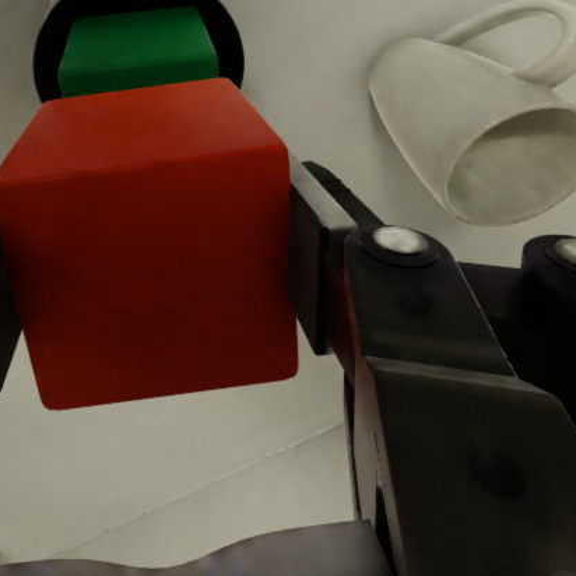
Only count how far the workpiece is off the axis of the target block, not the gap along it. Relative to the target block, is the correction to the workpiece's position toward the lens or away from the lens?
Away from the lens

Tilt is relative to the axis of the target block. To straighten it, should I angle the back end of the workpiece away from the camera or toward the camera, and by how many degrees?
Away from the camera, 13.7 degrees

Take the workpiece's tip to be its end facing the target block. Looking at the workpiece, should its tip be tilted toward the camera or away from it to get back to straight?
toward
